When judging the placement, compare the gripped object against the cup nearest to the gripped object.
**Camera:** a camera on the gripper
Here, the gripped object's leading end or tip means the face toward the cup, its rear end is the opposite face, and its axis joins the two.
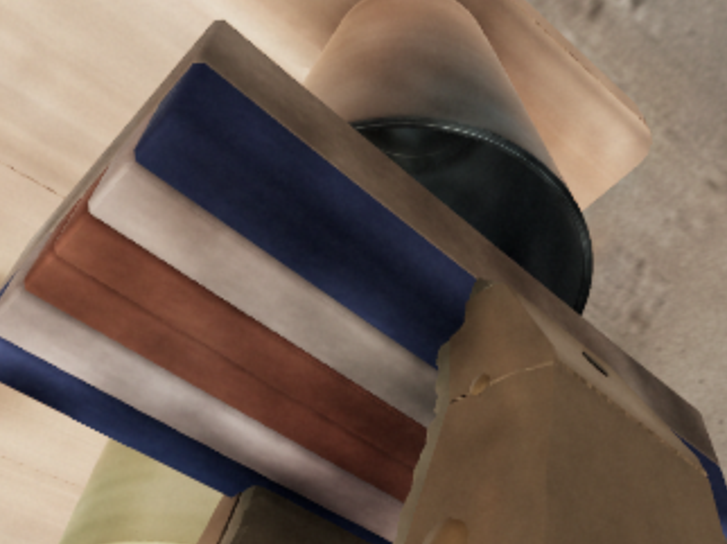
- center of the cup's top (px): [408, 287]
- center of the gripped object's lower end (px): [401, 334]
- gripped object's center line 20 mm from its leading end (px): [399, 411]
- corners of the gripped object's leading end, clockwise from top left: [220, 11], [701, 409], [507, 522], [28, 240]
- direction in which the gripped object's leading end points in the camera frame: [-0.03, -0.62, 0.78]
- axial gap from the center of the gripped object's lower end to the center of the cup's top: 7 mm
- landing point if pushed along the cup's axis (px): [401, 309]
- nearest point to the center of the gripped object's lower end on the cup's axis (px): [408, 313]
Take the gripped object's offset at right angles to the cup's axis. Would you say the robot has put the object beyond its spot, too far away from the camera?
Yes
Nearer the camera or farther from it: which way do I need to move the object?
Nearer the camera.
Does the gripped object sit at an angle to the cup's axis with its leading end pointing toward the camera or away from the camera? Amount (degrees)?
1 deg away
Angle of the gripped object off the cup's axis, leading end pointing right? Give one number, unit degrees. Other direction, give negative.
1
